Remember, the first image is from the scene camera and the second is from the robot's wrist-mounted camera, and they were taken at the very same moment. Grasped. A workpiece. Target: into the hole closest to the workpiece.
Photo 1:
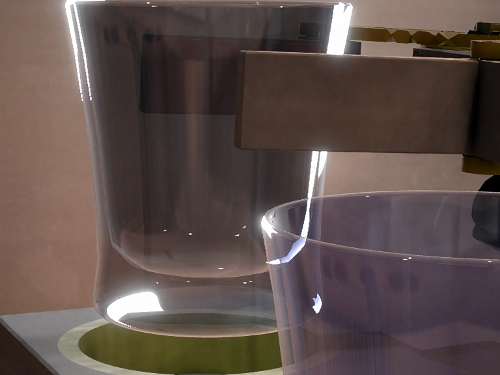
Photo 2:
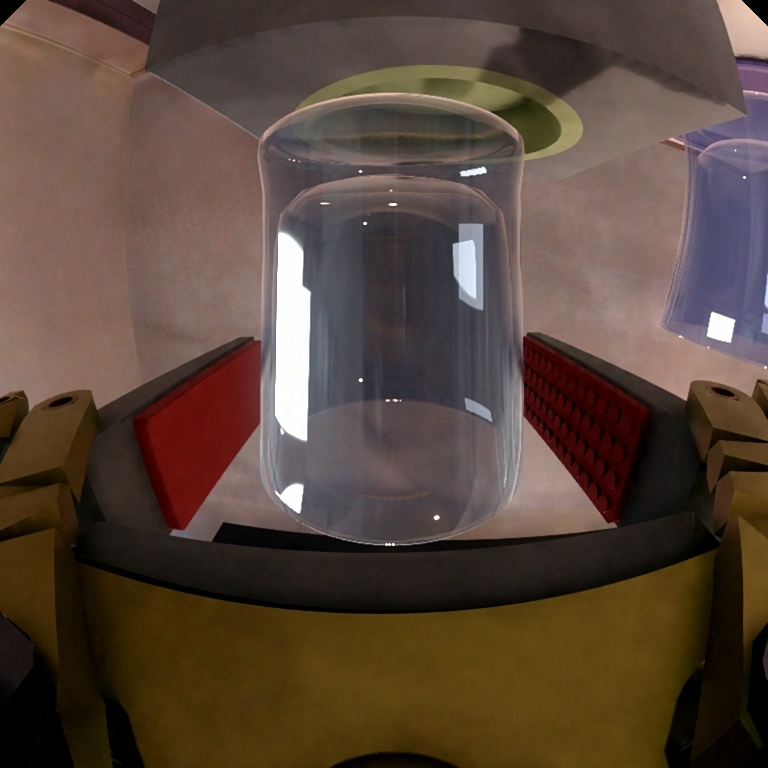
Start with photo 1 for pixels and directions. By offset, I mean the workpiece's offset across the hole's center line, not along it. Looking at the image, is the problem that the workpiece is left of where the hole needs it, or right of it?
It's right of it.
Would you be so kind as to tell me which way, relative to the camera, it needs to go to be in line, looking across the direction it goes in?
Toward the camera
